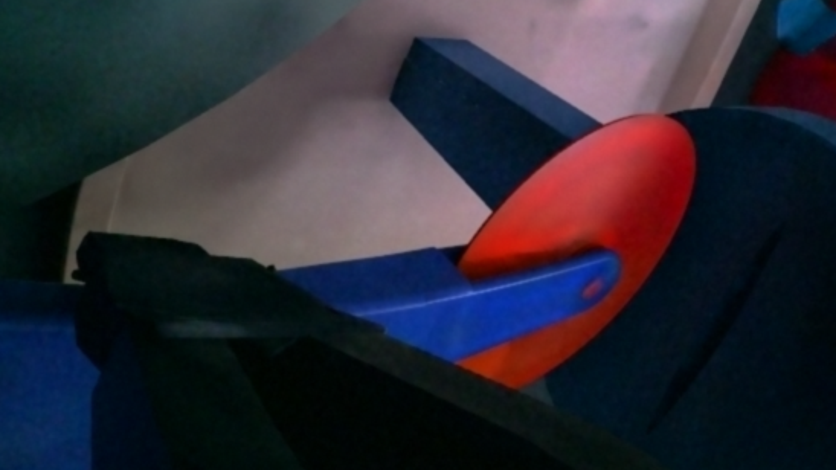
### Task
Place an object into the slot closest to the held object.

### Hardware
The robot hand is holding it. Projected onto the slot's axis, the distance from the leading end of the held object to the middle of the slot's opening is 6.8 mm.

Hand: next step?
Swing the object's rear end 3° down in the image, pivoting on its leading end. Shift the object 17.6 mm down in the image and 0.8 mm toward the camera. Then guide it straight in.
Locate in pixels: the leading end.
[663, 250]
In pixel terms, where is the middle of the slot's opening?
[712, 333]
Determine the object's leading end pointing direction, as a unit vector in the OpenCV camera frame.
[0.67, -0.03, 0.74]
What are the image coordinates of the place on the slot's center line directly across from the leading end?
[695, 339]
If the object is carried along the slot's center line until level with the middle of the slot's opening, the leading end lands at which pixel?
[681, 246]
